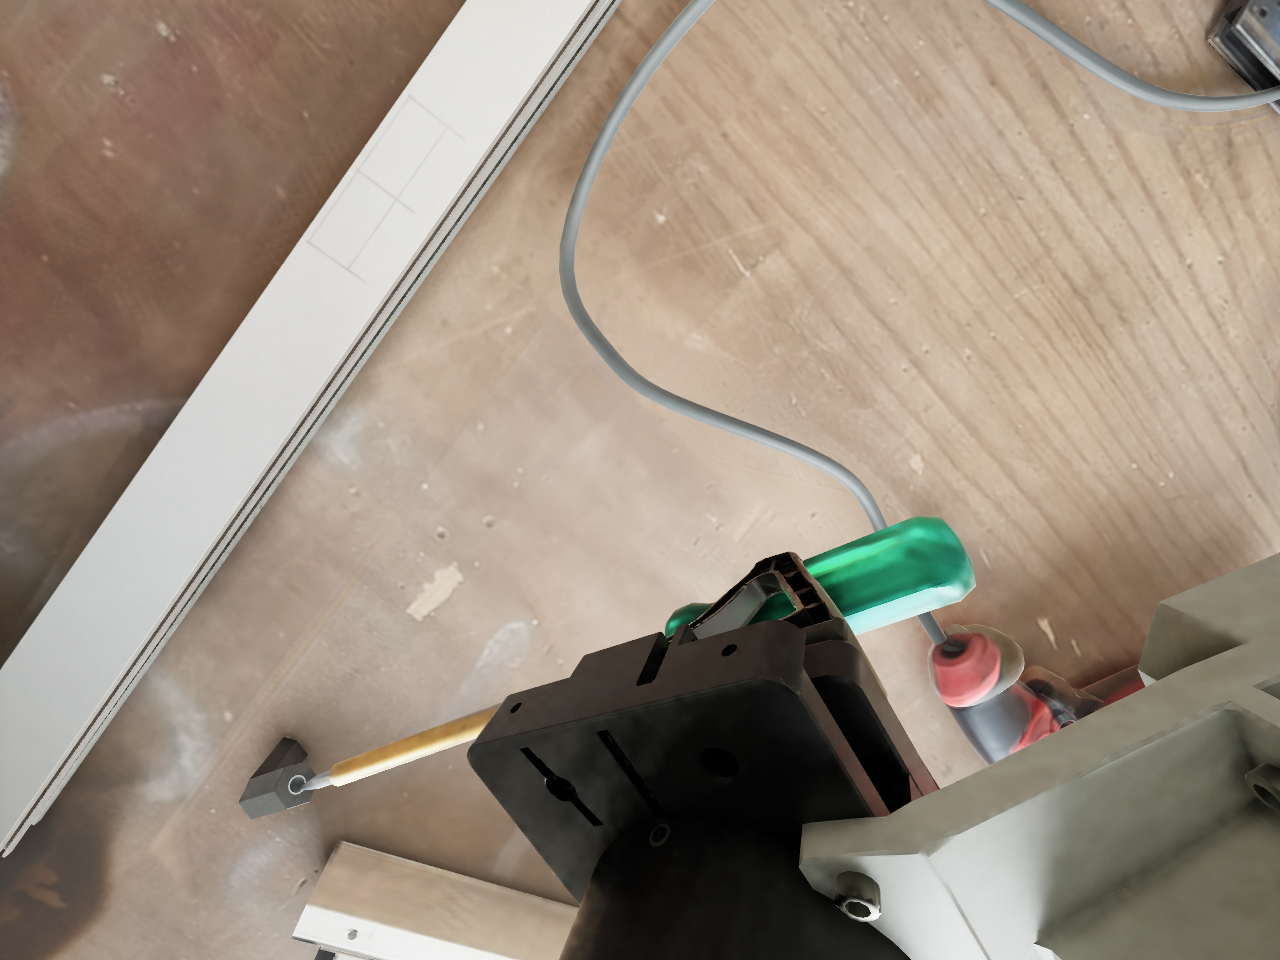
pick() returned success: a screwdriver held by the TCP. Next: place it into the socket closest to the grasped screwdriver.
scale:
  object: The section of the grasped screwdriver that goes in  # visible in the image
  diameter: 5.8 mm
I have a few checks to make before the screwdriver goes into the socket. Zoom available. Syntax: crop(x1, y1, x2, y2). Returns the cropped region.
crop(270, 730, 370, 830)
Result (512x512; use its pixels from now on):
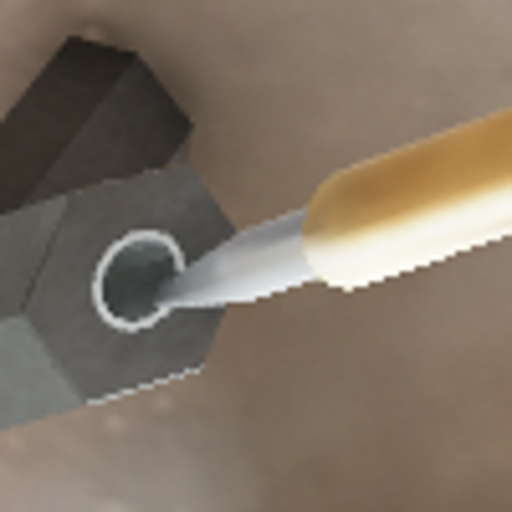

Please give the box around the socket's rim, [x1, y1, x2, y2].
[101, 237, 177, 322]

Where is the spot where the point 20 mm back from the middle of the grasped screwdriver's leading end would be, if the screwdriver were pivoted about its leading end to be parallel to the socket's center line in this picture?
[293, 255]

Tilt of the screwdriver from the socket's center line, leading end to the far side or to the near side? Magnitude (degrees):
4 degrees to the near side

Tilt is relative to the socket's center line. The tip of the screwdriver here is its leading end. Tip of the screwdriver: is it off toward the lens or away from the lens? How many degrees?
Toward the lens, 4°

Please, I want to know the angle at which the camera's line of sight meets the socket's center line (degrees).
29

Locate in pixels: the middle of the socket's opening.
[139, 279]

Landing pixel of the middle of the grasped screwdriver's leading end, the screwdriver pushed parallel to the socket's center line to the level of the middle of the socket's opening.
[148, 300]

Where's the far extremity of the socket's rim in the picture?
[178, 268]

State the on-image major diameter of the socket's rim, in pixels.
90

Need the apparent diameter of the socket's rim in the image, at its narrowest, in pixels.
70

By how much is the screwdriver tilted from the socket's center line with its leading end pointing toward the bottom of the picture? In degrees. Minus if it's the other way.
2

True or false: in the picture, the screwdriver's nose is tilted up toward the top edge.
False

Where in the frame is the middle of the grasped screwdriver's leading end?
[163, 295]

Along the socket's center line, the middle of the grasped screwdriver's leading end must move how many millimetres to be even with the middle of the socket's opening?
2.3 mm

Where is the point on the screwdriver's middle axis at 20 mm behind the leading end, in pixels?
[307, 243]

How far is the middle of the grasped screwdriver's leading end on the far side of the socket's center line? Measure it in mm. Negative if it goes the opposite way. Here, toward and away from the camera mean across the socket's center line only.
0.6
